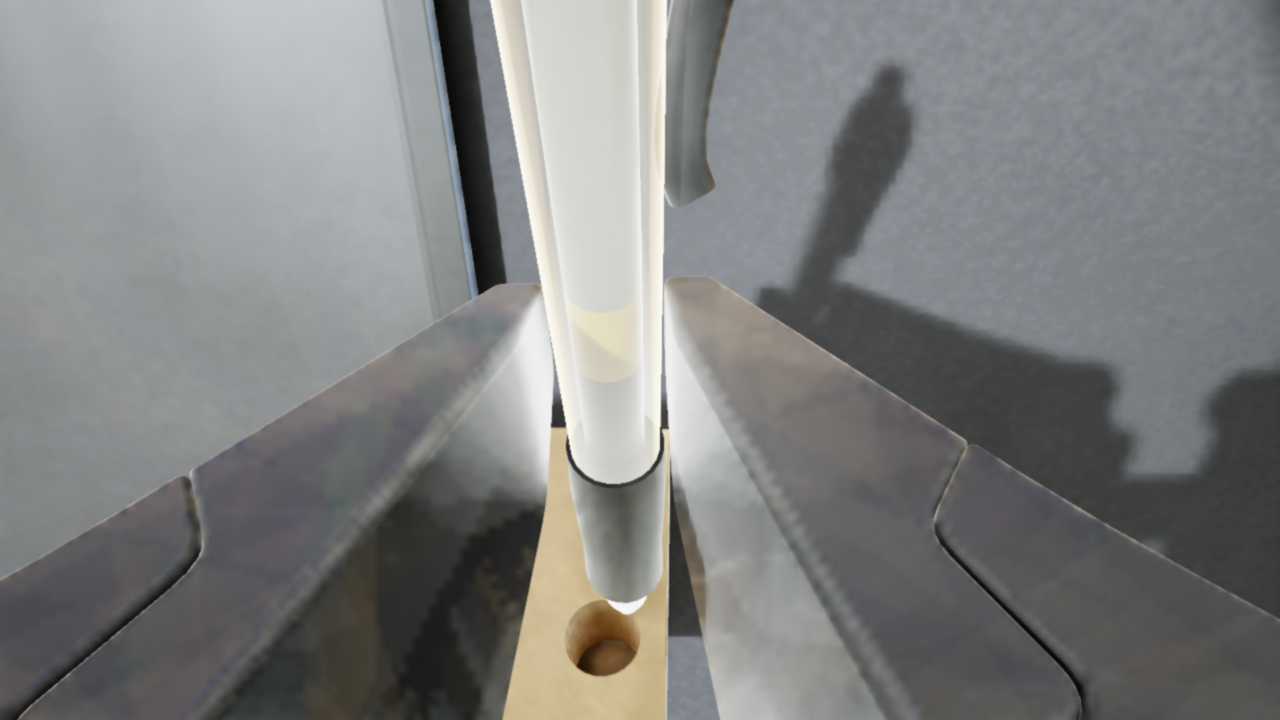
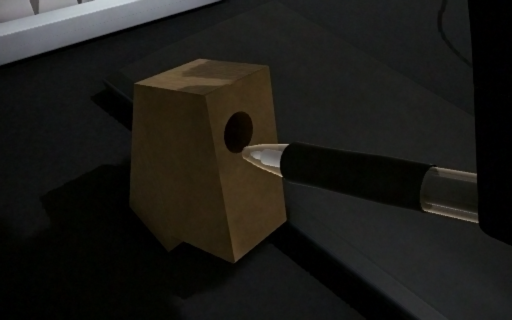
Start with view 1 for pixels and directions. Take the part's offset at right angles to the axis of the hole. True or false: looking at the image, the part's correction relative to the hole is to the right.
False

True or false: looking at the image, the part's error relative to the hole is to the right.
True

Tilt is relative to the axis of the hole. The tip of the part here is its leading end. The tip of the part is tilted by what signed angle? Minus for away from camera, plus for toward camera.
-3.5°

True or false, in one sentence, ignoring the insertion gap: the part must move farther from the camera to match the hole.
False, it must not move farther from the camera.

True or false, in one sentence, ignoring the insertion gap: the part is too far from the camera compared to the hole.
True, it is too far from the camera.

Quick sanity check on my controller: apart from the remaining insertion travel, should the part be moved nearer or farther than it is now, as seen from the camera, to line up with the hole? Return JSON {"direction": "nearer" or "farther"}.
{"direction": "nearer"}
